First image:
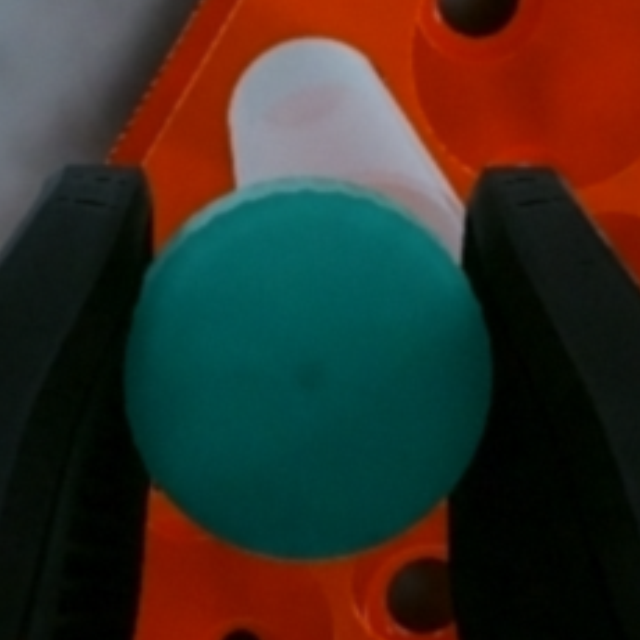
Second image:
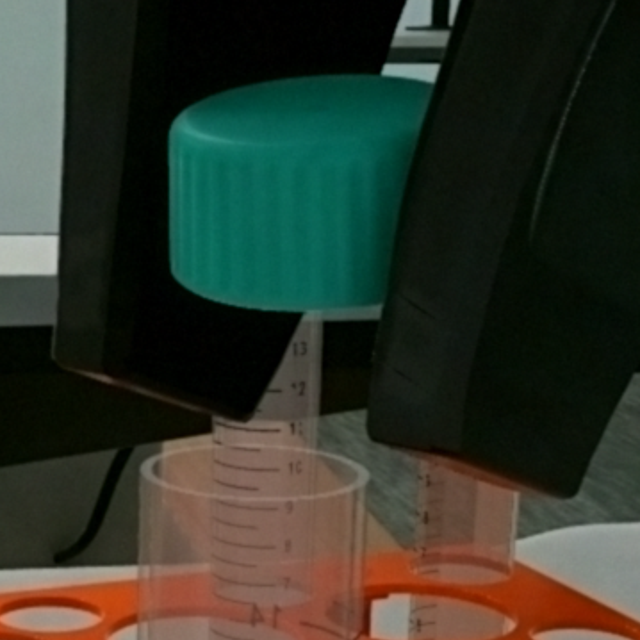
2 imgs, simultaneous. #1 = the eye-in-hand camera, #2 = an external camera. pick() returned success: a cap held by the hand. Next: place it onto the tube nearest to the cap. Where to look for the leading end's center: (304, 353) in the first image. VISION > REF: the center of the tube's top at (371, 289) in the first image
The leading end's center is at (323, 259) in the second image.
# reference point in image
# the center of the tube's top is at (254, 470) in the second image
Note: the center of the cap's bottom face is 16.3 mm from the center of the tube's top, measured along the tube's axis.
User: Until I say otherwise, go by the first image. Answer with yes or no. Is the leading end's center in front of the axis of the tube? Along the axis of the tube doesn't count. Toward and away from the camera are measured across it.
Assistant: yes
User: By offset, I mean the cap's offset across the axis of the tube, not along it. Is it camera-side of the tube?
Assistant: Yes.
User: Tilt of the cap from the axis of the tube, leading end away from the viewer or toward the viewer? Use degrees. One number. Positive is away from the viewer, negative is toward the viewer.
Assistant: +11
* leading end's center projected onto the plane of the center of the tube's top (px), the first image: (288, 279)
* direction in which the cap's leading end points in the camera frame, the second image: [0.10, 0.90, 0.42]
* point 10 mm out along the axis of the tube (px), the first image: (387, 333)
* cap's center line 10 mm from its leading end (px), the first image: (309, 375)
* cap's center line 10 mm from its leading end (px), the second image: (318, 117)
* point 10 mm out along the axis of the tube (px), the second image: (258, 337)
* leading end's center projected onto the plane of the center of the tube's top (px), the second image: (314, 486)
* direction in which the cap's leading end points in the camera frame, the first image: [-0.08, 0.05, 1.00]
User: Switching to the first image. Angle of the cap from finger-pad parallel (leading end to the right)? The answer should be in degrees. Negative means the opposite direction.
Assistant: -1
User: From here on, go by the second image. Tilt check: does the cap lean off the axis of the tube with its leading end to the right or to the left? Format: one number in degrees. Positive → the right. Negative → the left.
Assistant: +4
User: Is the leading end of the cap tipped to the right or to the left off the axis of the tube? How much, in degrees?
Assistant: right, 4°
